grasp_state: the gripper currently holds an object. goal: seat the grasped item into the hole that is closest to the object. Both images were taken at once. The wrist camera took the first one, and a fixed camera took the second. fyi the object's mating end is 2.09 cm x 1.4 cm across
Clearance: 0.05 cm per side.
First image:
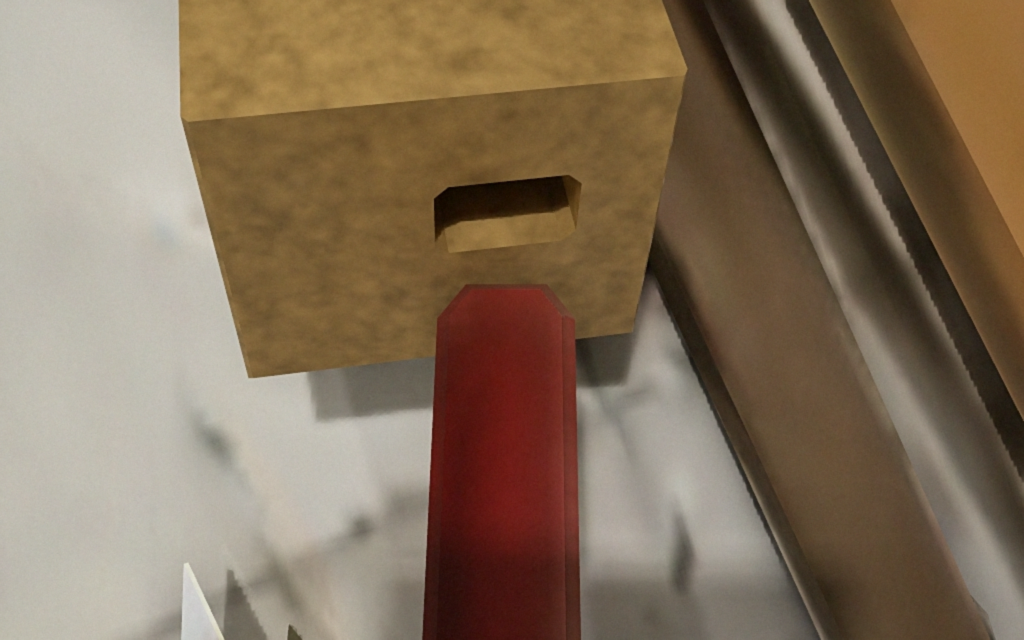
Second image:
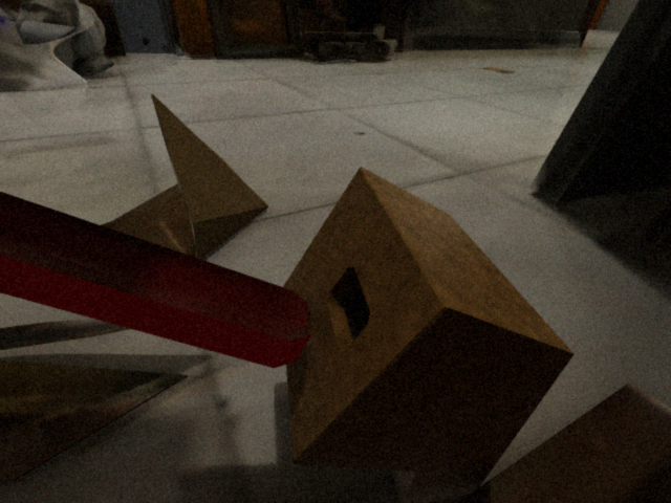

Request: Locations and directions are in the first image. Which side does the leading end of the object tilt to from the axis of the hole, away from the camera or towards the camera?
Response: Towards
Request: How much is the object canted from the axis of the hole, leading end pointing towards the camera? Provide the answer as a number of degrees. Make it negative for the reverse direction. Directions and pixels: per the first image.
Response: 4
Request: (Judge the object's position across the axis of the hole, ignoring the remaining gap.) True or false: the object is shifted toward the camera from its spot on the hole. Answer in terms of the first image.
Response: False
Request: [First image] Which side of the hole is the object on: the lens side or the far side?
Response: the far side
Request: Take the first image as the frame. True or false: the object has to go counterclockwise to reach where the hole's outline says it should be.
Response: False.
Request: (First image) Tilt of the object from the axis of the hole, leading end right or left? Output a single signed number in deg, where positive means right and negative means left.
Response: 11
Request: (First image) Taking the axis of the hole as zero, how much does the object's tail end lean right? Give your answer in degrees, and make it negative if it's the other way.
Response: -11
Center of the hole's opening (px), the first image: (507, 214)
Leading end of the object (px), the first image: (507, 300)
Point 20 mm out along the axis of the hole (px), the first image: (531, 322)
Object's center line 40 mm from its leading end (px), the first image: (501, 547)
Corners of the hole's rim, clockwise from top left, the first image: (433, 188), (583, 173), (574, 239), (435, 254)
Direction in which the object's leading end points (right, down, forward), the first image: [0.02, -0.87, 0.50]
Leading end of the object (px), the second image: (303, 333)
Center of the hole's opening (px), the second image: (346, 306)
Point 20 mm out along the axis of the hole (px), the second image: (279, 285)
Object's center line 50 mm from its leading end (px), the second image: (117, 274)
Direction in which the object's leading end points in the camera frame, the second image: [0.91, 0.35, 0.24]
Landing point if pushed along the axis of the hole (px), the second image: (320, 338)
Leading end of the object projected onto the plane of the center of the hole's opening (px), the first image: (501, 272)
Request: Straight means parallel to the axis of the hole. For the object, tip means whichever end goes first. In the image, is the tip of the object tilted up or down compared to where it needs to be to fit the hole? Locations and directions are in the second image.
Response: down
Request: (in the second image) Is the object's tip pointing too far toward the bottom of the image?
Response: Yes
